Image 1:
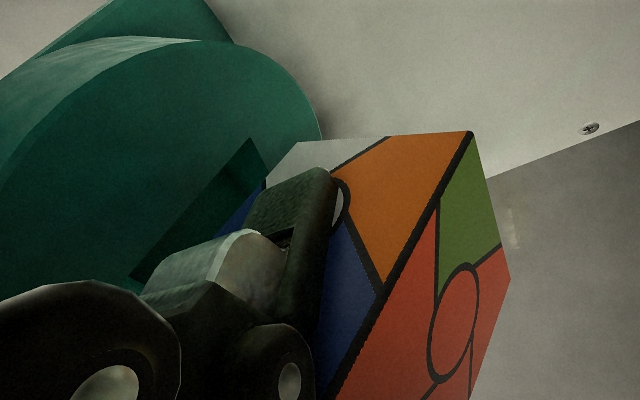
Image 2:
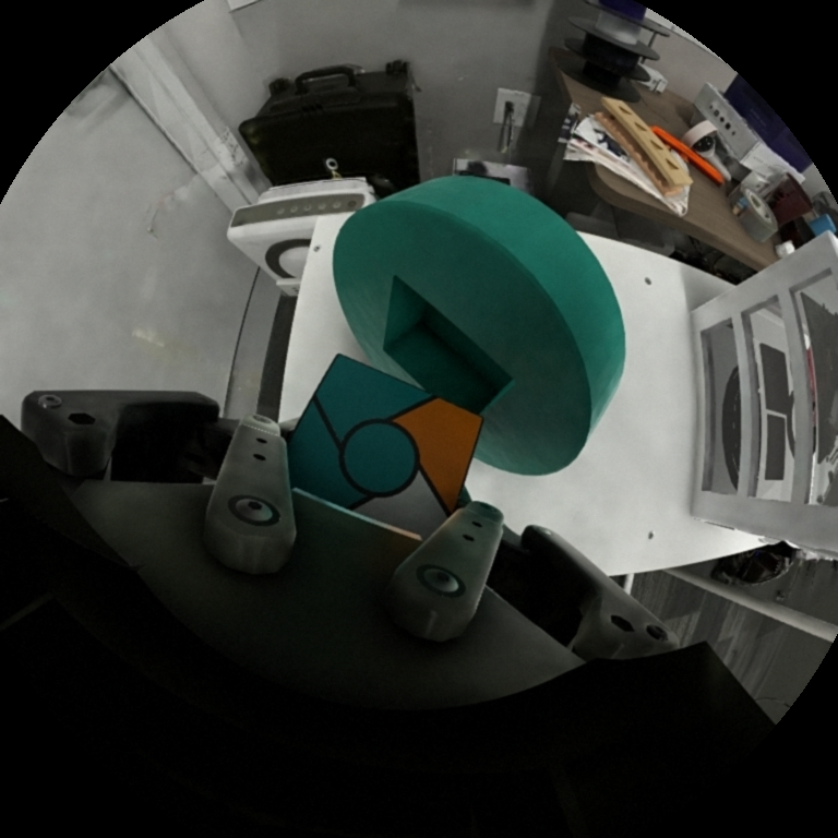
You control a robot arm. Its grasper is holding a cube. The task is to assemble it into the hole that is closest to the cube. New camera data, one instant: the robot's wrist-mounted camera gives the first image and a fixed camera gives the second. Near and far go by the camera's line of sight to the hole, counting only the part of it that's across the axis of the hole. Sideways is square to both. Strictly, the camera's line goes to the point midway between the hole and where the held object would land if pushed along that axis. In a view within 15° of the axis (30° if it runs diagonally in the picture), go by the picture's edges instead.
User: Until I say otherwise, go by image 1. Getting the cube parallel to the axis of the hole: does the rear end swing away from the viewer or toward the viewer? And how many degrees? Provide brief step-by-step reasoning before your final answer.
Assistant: If it were straight, the cube would be seen about 64° from end-on
It's seen about 41° from end-on
Its rear end leans 64 - 41 = 23° toward the viewer, so its leading end points away from the viewer
So: 23 degrees away
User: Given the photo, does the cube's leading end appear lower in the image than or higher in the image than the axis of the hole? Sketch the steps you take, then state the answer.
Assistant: Leading end at [293, 254], hole at [236, 243]
Gap along the axis ≈ 28.2 mm
Pushed straight in, it lands at [236, 229]
Its miss has a component of 13.5 px toward the top of the picture
Scale that way ≈ 2.52 px/mm
Offset = 13.5 / 2.52 = 5.4 mm
So: higher
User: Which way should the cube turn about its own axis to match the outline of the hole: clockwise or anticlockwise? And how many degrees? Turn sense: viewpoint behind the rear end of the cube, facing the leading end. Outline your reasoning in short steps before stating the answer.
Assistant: Across its leading end, its midline runs from [241, 327] to [335, 196]
Matched to the hole, that would run from [242, 327] to [335, 196]
So it's rolled about 1° clockwise
So: 1 degree anticlockwise
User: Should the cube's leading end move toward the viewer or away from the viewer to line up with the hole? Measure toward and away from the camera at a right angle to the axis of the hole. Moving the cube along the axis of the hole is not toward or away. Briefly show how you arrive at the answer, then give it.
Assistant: Image 1: leading end at [293, 254], hole at [236, 243]
Image 2: leading end at [398, 413], hole at [435, 361]
Let g be the gap along the axis, d the offset away from image 1's camera, and s the offset downward in image 1
s ≈ -5.4 mm
In image 1 it looks 19.9 mm out along the axis: 0.8 g + 0.61 d + 0.02 s = 19.9
In image 2 it looks 6.0 mm across the axis (down is positive): -0.9 d - 0.43 s = 6.0
Solving: g = 28.1 mm, d = -4.1 mm
So: away
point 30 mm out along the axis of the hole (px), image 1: [295, 272]
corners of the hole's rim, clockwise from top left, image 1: [250, 136], [295, 222], [224, 333], [119, 285]
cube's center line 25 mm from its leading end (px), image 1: [344, 275]
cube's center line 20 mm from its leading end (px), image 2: [380, 455]
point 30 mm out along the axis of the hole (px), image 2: [387, 404]
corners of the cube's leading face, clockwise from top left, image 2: [337, 350], [486, 416], [440, 456], [337, 411]
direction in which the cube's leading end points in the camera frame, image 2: [0.34, -0.84, 0.42]
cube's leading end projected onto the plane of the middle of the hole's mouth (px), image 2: [441, 373]
